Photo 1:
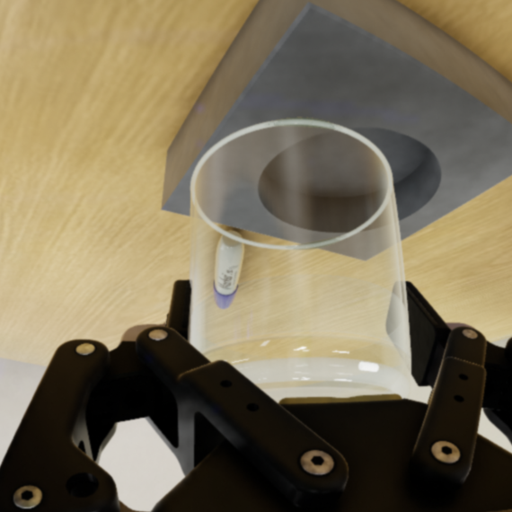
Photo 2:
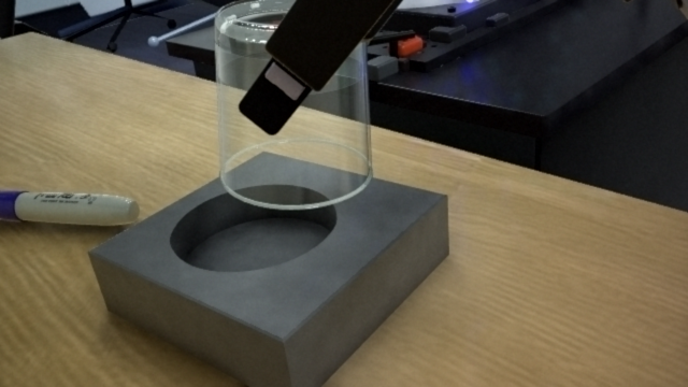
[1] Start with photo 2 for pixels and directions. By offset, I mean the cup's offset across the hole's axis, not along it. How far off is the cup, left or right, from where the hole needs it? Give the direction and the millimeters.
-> 26.7 mm right
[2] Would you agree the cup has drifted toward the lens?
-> No
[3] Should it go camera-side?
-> Yes.
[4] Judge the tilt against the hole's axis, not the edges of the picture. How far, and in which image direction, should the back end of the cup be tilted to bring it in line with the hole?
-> 6° to the left
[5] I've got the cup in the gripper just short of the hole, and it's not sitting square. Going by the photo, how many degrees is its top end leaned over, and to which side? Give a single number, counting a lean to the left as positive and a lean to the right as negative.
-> -6°
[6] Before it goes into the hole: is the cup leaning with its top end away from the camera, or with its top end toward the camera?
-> toward
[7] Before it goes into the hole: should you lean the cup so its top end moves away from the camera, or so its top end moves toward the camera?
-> away
